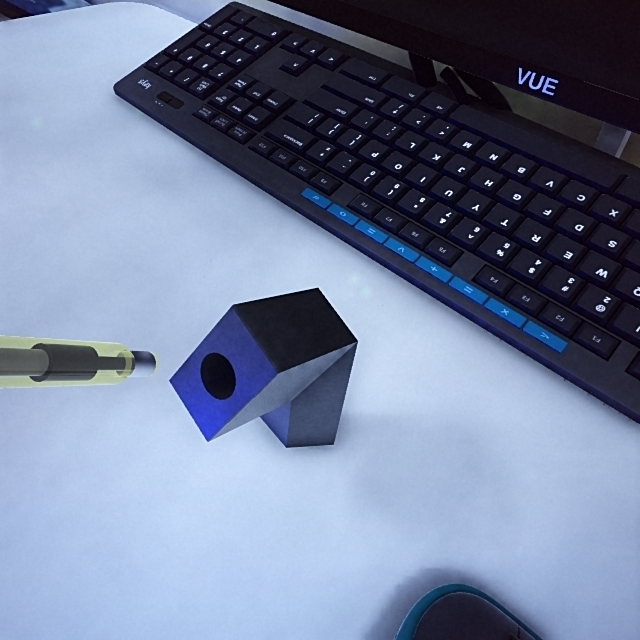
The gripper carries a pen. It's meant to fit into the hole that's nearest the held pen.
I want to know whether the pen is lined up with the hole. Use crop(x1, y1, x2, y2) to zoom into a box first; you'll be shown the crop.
crop(0, 170, 310, 480)
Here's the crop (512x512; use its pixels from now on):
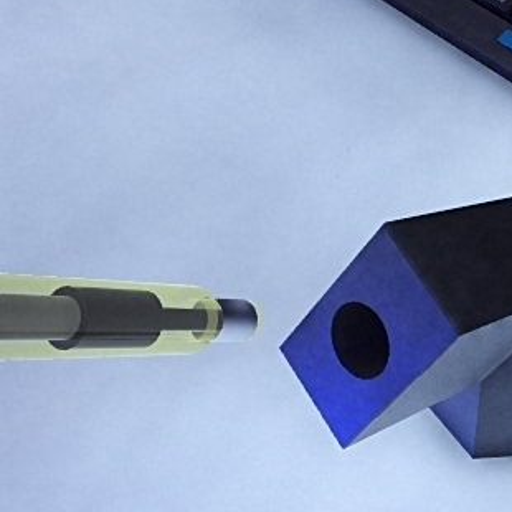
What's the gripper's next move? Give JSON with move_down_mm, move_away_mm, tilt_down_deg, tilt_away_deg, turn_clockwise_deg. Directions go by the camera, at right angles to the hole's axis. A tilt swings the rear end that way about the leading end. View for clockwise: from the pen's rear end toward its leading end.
{"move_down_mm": 8.5, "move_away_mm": -1.2, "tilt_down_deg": 11, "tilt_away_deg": 14, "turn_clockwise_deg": 0}
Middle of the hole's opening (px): (359, 340)
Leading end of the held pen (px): (247, 320)
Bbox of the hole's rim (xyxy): [330, 301, 389, 379]
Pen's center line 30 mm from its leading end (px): (72, 318)
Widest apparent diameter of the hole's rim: 81 px
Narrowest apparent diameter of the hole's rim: 56 px
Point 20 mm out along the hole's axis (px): (264, 374)
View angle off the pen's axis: 41.2°
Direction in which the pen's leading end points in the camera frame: [0.39, 0.09, 0.92]
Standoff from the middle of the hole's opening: 19.2 mm
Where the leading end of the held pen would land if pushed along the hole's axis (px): (339, 294)
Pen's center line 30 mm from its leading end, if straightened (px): (46, 377)
